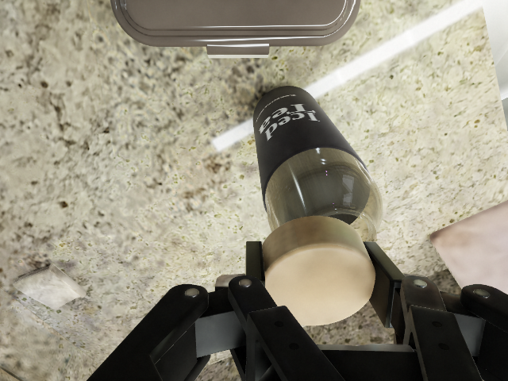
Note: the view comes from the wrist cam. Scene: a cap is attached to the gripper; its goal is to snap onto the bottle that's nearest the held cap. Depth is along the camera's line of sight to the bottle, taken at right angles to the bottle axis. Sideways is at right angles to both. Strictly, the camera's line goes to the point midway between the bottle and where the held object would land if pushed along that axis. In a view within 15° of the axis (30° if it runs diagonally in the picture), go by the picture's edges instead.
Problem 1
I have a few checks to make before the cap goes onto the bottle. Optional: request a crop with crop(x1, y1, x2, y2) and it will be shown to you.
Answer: crop(230, 90, 450, 310)
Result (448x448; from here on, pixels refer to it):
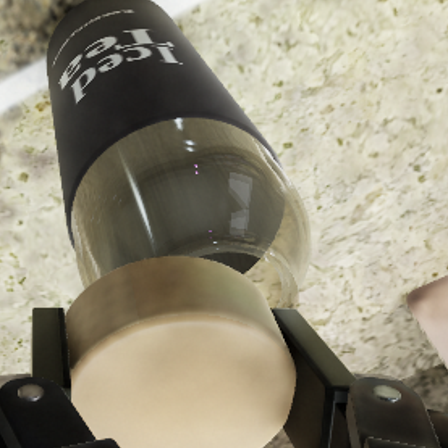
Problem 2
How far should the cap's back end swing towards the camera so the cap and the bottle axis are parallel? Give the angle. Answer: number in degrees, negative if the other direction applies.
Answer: 1
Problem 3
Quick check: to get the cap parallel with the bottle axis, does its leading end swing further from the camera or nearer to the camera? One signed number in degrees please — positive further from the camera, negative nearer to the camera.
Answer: 1
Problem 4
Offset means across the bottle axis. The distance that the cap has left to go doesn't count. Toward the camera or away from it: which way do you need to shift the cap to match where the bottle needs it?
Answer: Away
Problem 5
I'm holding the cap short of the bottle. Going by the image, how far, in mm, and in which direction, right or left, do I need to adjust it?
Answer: 14.4 mm, right
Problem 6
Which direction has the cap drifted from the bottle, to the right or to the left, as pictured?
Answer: It has drifted to the left.
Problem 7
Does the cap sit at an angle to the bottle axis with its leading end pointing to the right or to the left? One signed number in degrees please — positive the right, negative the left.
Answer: 2
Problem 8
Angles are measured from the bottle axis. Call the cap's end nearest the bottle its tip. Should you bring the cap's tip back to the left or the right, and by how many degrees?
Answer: The left, 2°
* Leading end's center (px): (163, 338)
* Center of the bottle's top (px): (218, 313)
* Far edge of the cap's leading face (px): (190, 407)
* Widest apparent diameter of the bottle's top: 165 px
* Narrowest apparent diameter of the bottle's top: 126 px
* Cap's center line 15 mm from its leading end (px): (174, 384)
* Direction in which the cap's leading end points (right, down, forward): [-0.02, -0.52, 0.86]
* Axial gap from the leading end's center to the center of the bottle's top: 12.4 mm
